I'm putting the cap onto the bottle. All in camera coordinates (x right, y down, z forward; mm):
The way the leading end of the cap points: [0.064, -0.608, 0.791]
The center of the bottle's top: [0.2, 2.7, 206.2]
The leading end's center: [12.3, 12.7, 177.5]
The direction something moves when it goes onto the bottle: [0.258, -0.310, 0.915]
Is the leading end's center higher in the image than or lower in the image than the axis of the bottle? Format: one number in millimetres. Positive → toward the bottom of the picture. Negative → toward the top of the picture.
0
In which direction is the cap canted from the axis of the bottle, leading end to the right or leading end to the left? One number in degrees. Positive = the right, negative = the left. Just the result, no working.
-10.5
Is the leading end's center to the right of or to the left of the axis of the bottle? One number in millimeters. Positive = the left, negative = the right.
-20
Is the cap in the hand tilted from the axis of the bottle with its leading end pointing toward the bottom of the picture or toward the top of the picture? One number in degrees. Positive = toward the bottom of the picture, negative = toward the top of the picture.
-18.8
